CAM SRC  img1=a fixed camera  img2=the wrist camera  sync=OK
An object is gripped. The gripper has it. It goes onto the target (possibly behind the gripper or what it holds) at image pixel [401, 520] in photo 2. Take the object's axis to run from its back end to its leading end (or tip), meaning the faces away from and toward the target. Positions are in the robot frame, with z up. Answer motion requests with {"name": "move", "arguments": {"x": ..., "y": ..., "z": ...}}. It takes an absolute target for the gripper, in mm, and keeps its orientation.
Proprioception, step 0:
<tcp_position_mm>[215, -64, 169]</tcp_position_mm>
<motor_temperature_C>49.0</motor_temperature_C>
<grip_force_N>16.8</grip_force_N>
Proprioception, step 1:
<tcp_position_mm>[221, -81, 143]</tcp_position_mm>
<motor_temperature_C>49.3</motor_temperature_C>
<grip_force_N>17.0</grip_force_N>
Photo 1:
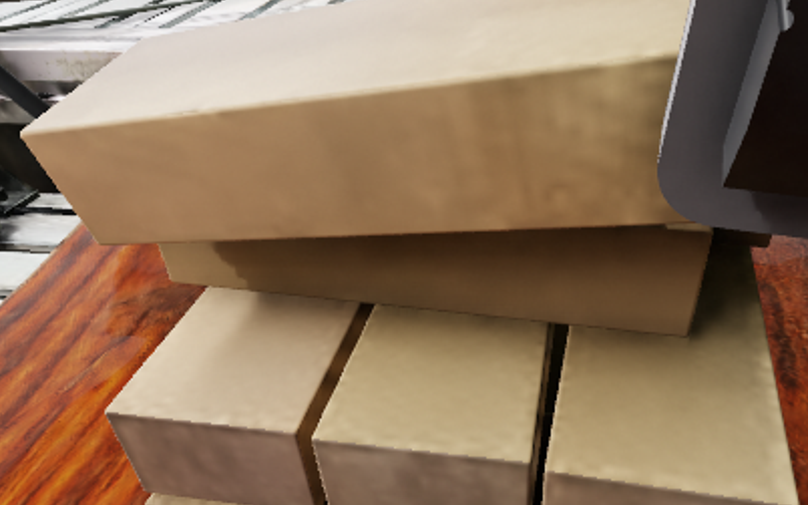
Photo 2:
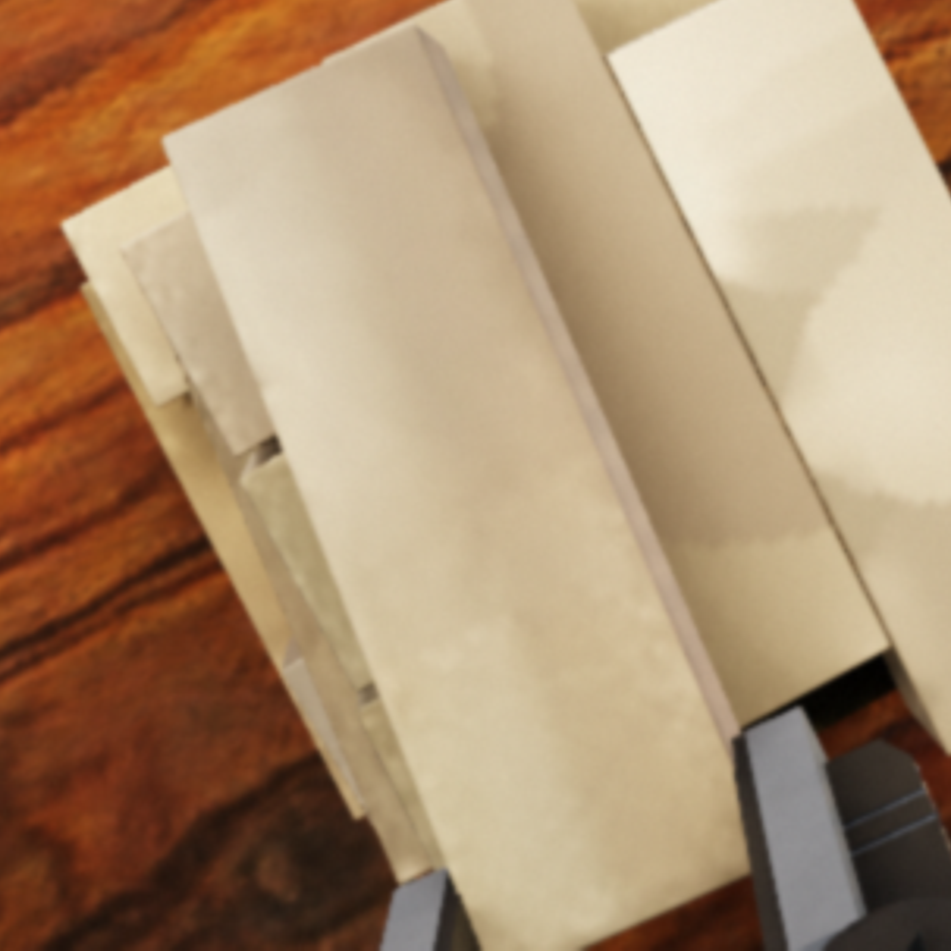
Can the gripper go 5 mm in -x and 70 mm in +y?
{"name": "move", "arguments": {"x": 216, "y": -11, "z": 143}}
